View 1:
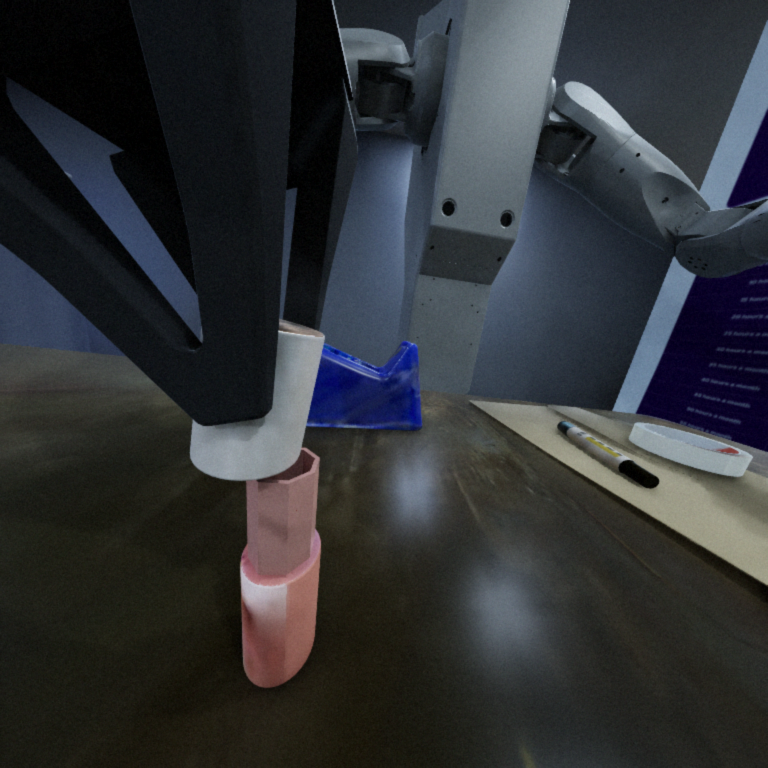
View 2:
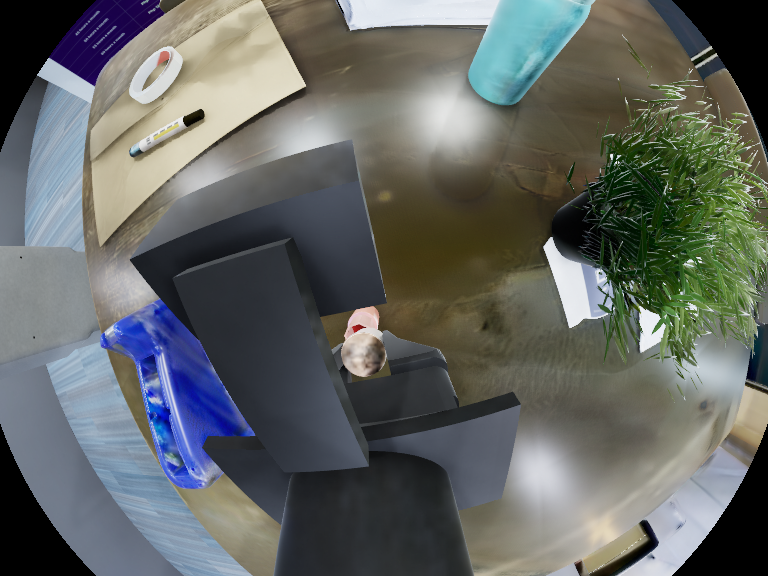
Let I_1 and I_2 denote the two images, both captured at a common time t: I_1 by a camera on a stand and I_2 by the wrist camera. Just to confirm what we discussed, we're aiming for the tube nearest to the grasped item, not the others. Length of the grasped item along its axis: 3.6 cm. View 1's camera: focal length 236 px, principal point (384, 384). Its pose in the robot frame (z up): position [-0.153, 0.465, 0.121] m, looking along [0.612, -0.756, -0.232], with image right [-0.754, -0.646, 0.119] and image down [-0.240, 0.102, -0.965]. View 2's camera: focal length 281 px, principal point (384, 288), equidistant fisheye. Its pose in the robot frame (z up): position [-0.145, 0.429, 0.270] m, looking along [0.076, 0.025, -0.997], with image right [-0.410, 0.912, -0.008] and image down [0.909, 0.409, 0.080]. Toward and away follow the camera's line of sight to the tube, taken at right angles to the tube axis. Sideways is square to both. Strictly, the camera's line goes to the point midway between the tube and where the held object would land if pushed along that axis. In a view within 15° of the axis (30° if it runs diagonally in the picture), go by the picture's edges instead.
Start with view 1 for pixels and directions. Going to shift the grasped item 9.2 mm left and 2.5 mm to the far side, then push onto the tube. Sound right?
No. That move goes the wrong way. Tilt the grasped item's back end 8 deg left and 4 deg to the far side, pivoting on its leading end. Shift the grasped item 9.2 mm right and 2.5 mm to the far side. Then push it straight on.
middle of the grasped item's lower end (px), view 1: (250, 450)
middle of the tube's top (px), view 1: (285, 462)
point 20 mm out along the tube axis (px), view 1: (286, 401)
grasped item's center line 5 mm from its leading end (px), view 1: (253, 434)
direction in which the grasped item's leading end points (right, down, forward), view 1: [-0.27, 0.93, 0.23]
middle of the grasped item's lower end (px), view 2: (369, 346)
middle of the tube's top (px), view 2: (358, 336)
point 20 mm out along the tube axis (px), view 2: (355, 344)
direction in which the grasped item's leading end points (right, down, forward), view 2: [0.05, 0.07, 1.00]
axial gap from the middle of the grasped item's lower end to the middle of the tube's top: 6.9 mm
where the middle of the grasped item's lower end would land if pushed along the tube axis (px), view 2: (369, 343)
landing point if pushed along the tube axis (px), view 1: (250, 472)
